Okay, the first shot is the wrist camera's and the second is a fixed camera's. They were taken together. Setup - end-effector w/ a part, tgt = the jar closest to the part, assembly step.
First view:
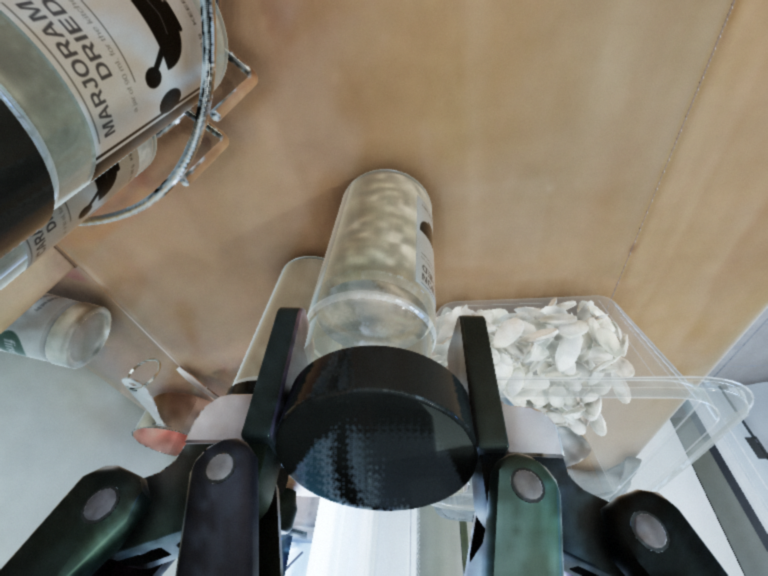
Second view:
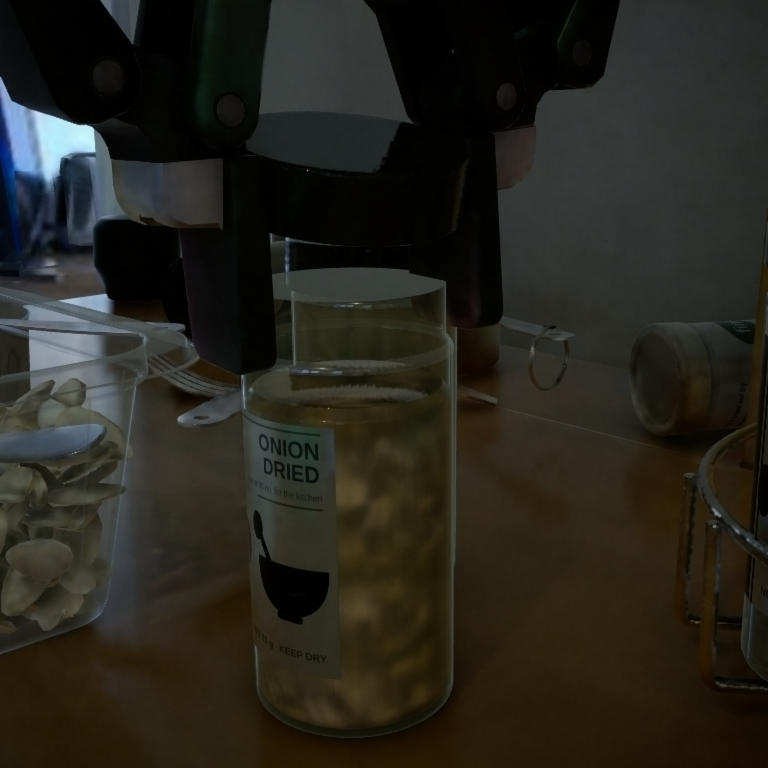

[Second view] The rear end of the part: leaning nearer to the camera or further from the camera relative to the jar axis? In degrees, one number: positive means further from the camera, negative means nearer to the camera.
-12
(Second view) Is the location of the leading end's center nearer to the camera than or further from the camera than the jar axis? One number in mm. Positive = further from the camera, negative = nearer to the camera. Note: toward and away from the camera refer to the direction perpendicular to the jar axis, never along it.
-9.8
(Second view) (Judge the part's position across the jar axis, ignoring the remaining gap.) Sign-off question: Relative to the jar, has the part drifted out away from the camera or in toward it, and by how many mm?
In toward the camera, 9.8 mm
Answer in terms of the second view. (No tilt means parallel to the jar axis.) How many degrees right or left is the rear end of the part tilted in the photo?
6° right.
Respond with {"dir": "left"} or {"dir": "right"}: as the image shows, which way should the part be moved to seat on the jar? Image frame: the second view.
{"dir": "right"}
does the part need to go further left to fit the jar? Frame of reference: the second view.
no
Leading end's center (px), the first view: (379, 412)
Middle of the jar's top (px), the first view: (365, 373)
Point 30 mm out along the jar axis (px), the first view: (349, 484)
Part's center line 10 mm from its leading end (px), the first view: (375, 450)
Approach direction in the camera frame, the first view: [0.09, -0.71, 0.70]
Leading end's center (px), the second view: (340, 206)
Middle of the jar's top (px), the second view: (345, 282)
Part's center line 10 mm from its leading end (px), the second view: (345, 153)
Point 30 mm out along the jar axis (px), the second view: (342, 124)
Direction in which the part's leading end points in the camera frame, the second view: [-0.10, 0.90, 0.43]
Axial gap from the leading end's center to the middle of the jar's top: 15.6 mm
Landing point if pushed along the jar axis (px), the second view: (342, 291)
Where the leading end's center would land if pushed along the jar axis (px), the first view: (384, 359)
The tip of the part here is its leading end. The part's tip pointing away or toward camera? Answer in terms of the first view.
away
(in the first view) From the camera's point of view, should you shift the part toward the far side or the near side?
The far side
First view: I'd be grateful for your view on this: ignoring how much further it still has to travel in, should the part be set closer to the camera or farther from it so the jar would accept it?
farther
